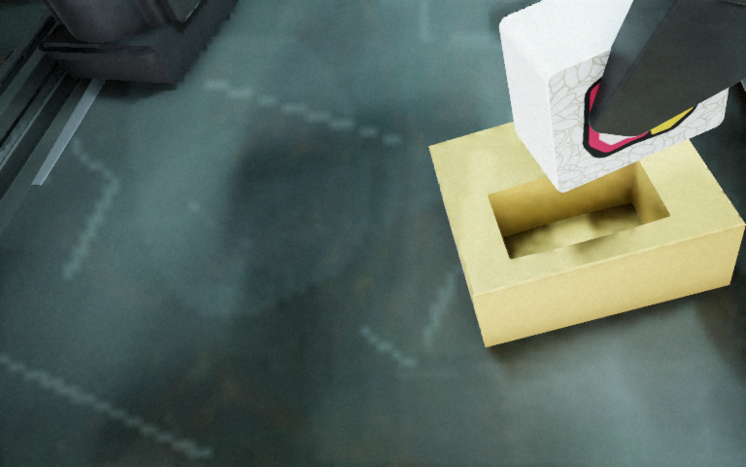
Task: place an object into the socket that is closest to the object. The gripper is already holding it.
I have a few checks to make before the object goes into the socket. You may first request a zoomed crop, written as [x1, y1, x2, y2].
[366, 0, 746, 380]
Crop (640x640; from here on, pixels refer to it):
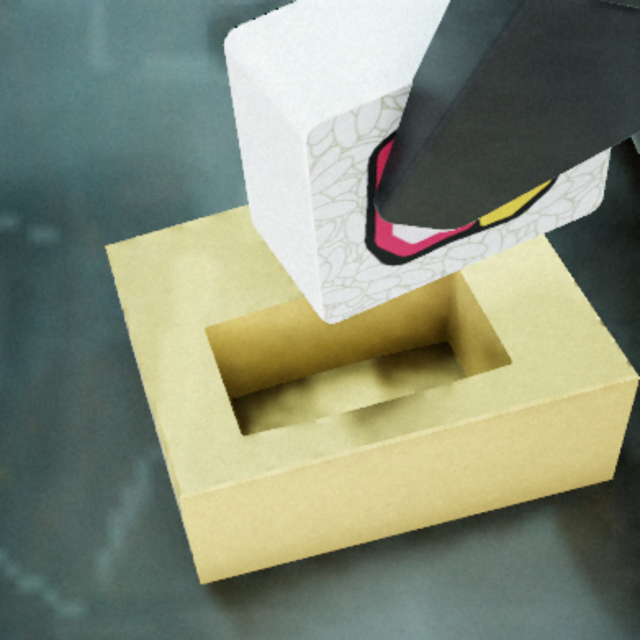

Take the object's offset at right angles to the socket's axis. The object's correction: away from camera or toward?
Toward the camera.

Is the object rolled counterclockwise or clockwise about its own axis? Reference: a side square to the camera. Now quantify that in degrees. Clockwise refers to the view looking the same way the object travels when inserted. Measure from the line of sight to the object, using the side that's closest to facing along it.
29 degrees counterclockwise

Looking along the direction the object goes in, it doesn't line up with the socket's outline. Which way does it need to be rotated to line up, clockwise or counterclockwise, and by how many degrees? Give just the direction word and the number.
clockwise 9
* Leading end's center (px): [418, 219]
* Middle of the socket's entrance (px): [350, 344]
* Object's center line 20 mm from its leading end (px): [418, 92]
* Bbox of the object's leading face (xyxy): [252, 119, 601, 329]
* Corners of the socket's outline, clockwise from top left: [203, 325], [451, 256], [515, 366], [242, 439]
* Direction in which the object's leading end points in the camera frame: [0.27, 0.60, 0.75]
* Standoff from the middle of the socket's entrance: 21.2 mm
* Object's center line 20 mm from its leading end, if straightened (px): [422, 91]
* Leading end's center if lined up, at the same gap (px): [346, 237]
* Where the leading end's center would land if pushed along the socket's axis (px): [415, 329]
